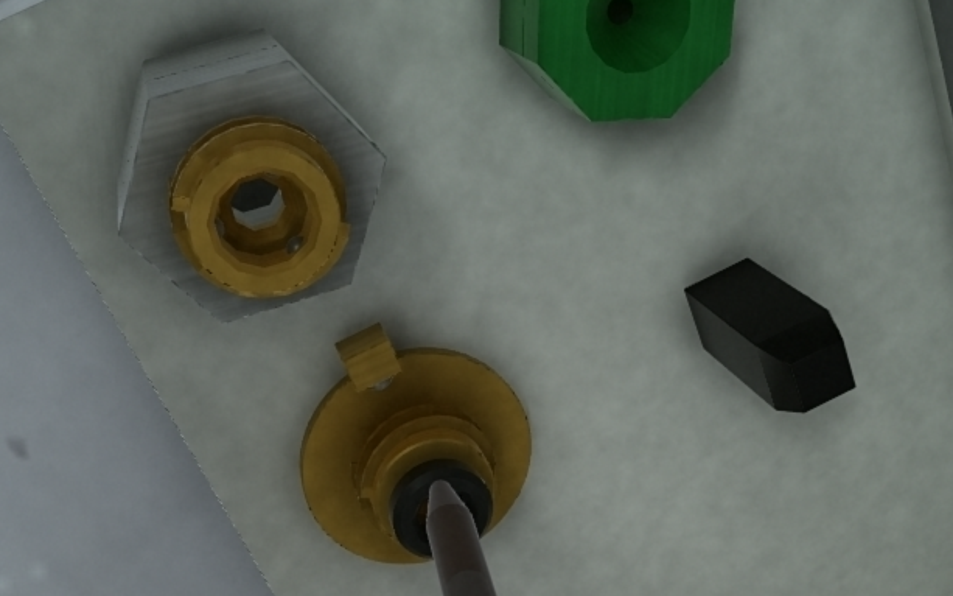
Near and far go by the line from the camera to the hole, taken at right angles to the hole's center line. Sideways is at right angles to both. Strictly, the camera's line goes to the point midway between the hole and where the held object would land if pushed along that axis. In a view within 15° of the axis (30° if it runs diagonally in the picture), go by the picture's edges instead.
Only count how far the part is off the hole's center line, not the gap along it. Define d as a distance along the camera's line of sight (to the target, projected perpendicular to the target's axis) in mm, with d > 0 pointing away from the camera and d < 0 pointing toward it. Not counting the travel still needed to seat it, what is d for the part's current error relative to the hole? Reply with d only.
-7
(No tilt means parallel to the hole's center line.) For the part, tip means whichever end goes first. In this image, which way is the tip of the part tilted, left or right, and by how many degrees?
Right, 6.3 degrees
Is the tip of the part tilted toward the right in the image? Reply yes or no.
yes
